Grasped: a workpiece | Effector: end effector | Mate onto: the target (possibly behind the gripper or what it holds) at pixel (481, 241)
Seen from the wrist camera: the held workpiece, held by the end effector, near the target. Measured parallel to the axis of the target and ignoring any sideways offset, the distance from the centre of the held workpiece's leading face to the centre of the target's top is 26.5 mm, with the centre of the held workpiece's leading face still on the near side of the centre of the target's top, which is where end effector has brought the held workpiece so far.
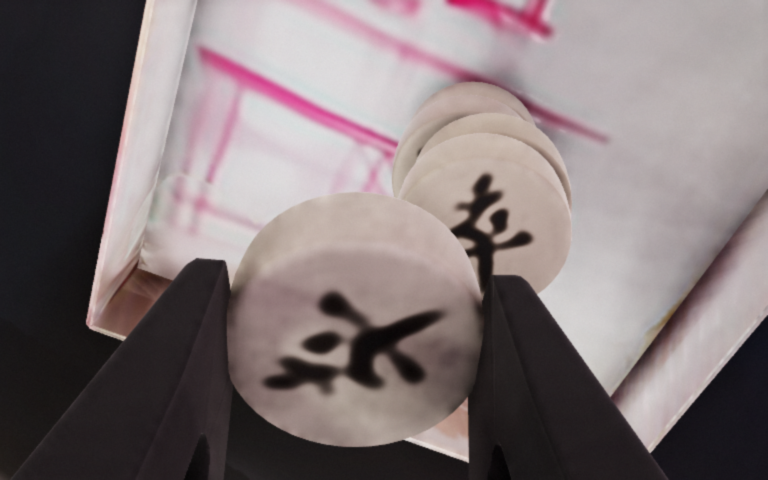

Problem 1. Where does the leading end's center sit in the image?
[356, 294]

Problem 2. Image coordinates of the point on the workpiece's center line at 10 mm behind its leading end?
[354, 353]

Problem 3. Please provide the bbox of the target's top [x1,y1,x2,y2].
[393, 159, 573, 314]

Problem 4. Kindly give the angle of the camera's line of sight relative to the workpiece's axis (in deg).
35.3 degrees

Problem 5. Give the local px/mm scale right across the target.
6.8

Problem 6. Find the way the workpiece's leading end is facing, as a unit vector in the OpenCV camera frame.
[-0.02, -0.51, 0.86]

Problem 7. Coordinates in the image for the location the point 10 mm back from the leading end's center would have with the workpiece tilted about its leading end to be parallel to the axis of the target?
[342, 351]

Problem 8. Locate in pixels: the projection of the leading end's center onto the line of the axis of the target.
[485, 356]

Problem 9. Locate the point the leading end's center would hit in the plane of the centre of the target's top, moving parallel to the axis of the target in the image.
[381, 190]

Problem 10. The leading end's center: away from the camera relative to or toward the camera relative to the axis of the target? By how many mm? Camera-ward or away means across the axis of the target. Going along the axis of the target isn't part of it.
Toward, 7 mm

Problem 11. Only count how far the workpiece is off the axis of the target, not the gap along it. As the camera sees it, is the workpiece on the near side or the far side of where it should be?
the near side

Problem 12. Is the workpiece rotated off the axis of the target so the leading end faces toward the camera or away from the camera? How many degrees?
Toward, 0.5 degrees

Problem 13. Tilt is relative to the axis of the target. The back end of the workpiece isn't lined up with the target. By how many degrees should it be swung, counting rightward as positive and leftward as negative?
-7.0°

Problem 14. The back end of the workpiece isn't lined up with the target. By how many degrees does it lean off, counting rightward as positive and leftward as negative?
+7.0°
